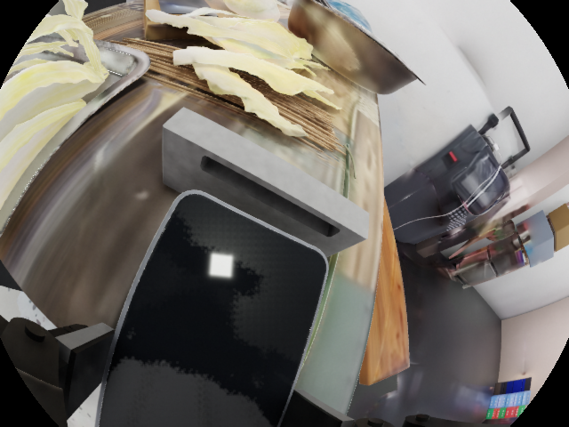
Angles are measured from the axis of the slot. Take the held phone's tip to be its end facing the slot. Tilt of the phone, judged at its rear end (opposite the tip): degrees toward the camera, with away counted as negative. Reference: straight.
-6°

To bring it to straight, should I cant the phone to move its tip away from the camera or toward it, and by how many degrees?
Tip away from the camera, 6°
